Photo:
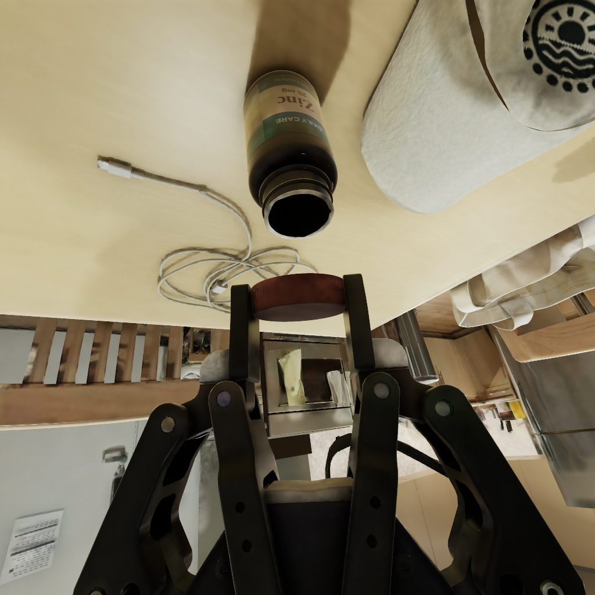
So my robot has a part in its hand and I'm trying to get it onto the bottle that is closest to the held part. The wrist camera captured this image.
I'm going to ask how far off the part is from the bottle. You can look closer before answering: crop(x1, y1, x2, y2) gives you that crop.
crop(190, 160, 400, 370)
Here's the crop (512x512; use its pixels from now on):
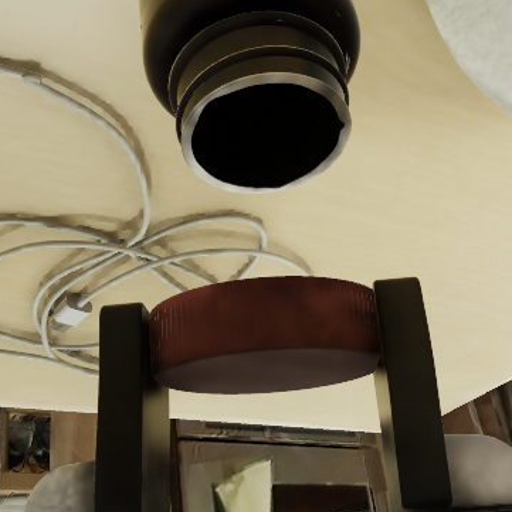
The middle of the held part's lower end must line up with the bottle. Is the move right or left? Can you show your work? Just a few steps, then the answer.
Leading end at (265,313), bottle at (267,141)
Gap along the axis ≈ 40.3 mm
Pushed straight on, it lands at (239,138)
Its miss has a component of 26.6 px left
Scale that way ≈ 4.95 px/mm
Offset = 26.6 / 4.95 = 5.4 mm
Final answer: right
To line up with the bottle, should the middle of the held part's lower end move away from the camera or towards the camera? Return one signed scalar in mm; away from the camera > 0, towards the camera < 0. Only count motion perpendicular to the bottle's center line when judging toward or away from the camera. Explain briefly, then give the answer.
Leading end at (265,313), bottle at (267,141)
Gap along the axis ≈ 40.3 mm
Pushed straight on, it lands at (239,138)
Its miss has a component of 7.0 px towards the camera
Scale that way ≈ 3.37 px/mm
Offset = 7.0 / 3.37 = 2.1 mm
Final answer: 2.1
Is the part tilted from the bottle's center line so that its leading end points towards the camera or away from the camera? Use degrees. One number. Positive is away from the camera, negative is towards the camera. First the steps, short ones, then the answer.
Leading end at (265,313)
10 mm back along its center line: (269,369)
If it were straight, that would be at (273,365)
The difference has a component of 4.7 px away from the camera
At about 2.31 px/mm, that's 4.7 / 2.31 = 2.0 mm
Its tail end leans asin(2.0 / 10) = 12° that way, so its leading end points towards the camera
Final answer: -12
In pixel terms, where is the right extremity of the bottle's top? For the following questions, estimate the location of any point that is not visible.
(353,127)
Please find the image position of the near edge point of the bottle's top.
(258,75)
